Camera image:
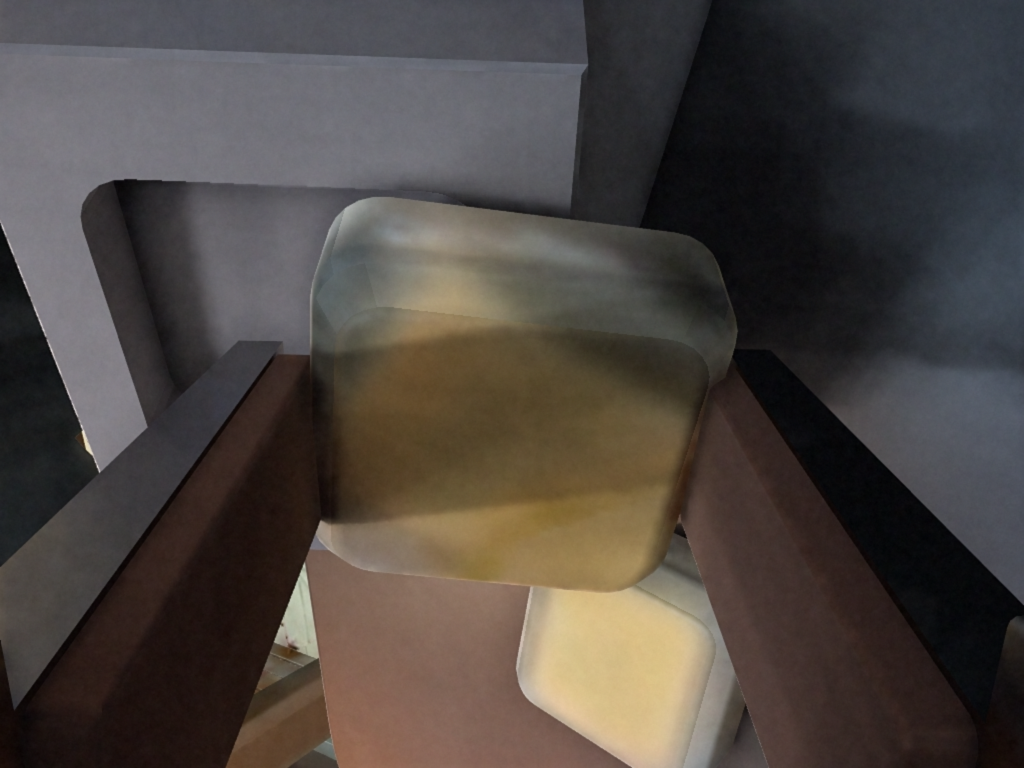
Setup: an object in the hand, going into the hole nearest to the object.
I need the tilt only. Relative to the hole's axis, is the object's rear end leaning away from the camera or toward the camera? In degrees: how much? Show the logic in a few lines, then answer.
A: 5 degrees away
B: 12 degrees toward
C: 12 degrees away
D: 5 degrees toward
If it were straight, the object would be seen about 42° from end-on
It's seen about 37° from end-on
Its rear end leans 42 - 37 = 5° toward the camera, so its leading end points away from the camera
So: D

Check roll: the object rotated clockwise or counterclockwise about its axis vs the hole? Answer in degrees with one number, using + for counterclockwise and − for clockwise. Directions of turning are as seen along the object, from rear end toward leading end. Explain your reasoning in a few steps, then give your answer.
Across its leading end, its midline runs from [326, 351] to [684, 390]
Matched to the hole, that would run from [327, 366] to [688, 375]
So it's rolled about 6° clockwise
So: -6

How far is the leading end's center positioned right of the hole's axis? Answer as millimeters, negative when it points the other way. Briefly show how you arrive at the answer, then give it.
Leading end at [508, 371], hole at [302, 345]
Gap along the axis ≈ 3.0 mm
Pushed straight in, it lands at [509, 350]
Its miss has a component of 204.6 px right
Scale that way ≈ 10.6 px/mm
Offset = 204.6 / 10.6 = 19.3 mm
So: 19.3
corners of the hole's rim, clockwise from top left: [65, 176], [488, 192], [484, 474], [159, 463]
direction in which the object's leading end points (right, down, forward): [0.00, -0.61, 0.79]
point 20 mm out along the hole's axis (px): [257, 509]
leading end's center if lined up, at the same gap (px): [297, 366]
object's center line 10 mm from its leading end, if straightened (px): [505, 450]
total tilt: 6 degrees
